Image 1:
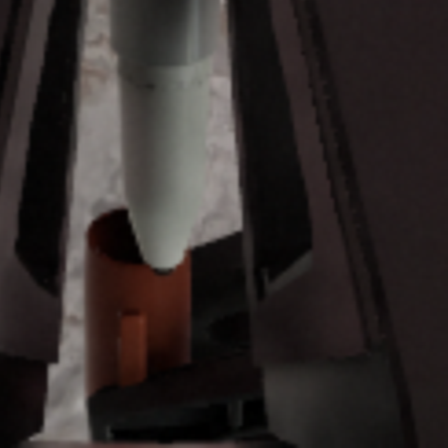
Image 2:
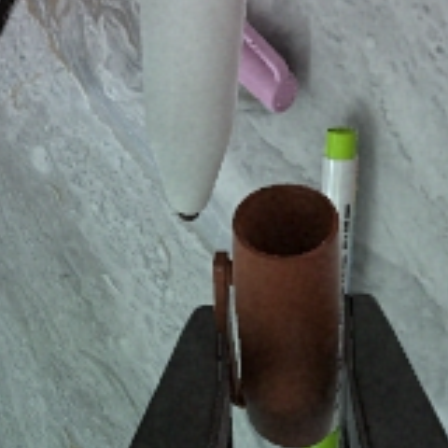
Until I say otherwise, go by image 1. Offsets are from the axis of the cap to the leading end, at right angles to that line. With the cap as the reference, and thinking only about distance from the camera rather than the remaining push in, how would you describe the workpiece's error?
Closer to the camera than the target
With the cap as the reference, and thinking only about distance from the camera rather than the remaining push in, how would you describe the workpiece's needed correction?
Further from the camera
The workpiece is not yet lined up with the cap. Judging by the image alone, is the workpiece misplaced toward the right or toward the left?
Toward the right
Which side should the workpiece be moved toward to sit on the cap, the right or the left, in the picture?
left
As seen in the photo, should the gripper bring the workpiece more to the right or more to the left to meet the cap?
It should bring it more to the left.
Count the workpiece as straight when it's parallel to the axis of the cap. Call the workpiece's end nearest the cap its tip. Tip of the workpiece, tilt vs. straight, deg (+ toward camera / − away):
6°
